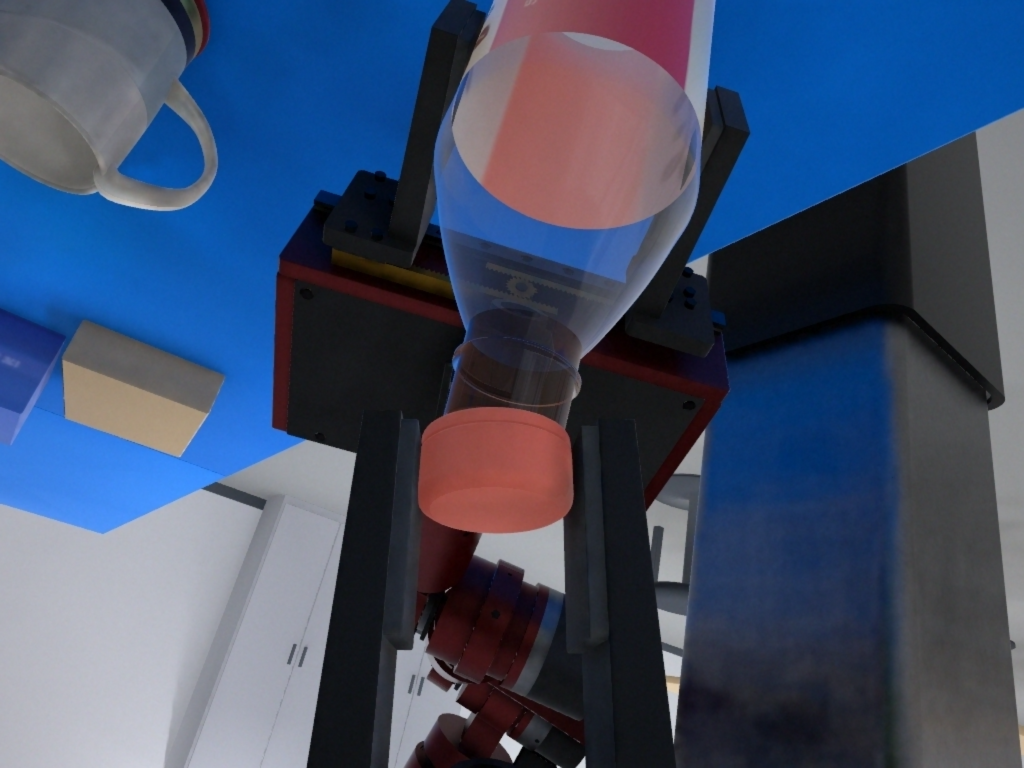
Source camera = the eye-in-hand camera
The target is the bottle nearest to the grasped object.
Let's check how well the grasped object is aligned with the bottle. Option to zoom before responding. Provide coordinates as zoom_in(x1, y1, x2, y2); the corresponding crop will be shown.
zoom_in(380, 340, 650, 610)
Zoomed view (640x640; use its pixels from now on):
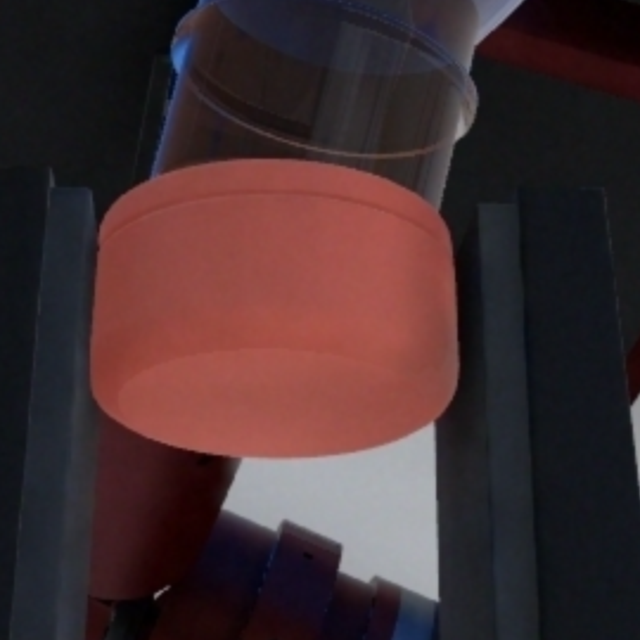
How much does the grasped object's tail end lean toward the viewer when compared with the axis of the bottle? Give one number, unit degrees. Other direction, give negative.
6
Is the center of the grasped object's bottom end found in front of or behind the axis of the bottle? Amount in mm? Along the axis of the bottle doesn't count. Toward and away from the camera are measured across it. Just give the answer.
In front, 5 mm
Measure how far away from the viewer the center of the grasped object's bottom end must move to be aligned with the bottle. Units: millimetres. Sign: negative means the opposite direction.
5
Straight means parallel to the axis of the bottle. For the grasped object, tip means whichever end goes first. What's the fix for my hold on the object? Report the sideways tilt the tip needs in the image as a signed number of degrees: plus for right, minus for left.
11°
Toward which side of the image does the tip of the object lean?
Left
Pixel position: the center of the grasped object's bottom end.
(275, 238)
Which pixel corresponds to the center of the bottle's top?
(289, 218)
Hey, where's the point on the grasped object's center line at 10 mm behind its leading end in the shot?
(272, 349)
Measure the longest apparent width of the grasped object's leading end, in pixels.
351 px
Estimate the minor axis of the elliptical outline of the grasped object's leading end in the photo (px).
156 px
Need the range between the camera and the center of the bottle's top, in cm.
14.3 cm
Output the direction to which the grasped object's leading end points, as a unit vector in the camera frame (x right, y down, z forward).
[0.01, -0.86, 0.51]
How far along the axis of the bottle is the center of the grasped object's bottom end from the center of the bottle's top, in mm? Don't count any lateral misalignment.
4 mm
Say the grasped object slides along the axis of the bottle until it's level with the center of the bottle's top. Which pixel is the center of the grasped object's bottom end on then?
(285, 197)
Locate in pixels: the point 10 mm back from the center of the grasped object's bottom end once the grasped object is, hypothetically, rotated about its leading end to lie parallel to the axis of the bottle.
(248, 349)
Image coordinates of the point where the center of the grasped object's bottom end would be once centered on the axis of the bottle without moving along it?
(279, 258)
